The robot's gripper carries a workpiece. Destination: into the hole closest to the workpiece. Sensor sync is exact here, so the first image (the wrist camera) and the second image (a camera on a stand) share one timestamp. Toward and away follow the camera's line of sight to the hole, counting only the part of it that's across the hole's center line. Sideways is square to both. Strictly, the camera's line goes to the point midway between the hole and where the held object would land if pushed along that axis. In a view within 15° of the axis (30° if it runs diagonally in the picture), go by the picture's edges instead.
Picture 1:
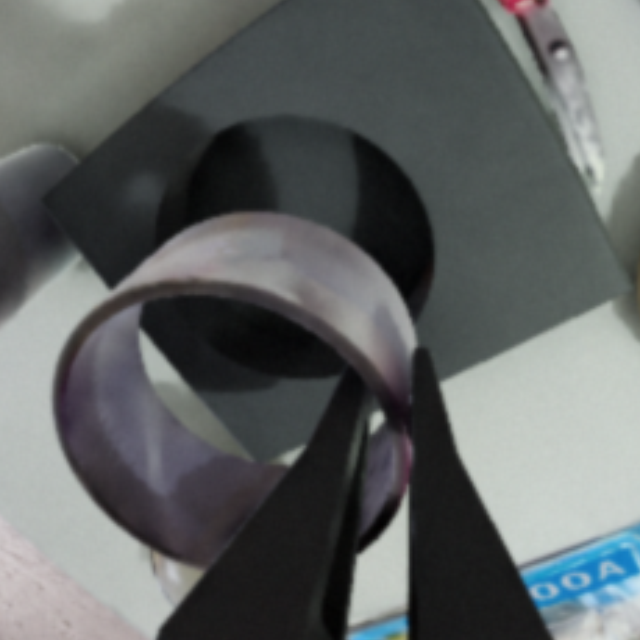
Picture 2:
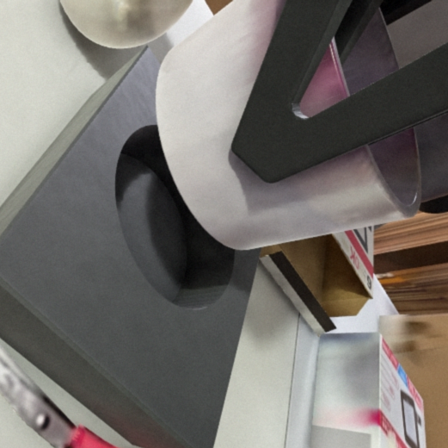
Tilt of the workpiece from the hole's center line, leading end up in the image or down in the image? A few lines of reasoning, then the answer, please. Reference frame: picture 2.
Leading end at (223, 147)
30 mm back along its center line: (320, 103)
If it were straight, that would be at (319, 100)
The difference has a component of 2.7 px down in the image
At about 3.29 px/mm, that's 2.7 / 3.29 = 0.8 mm
Its back end leans asin(0.8 / 30) = 2° that way, so its leading end points up in the image
Answer: Up
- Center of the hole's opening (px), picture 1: (289, 257)
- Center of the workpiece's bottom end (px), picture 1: (266, 356)
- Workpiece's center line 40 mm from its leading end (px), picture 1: (224, 446)
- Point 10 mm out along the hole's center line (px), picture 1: (281, 271)
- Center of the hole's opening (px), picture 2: (183, 215)
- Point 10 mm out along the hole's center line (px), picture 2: (205, 207)
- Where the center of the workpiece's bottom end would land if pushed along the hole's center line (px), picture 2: (172, 171)
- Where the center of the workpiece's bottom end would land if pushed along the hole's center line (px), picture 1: (283, 317)

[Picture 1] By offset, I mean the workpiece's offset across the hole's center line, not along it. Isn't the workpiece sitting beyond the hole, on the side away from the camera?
Yes
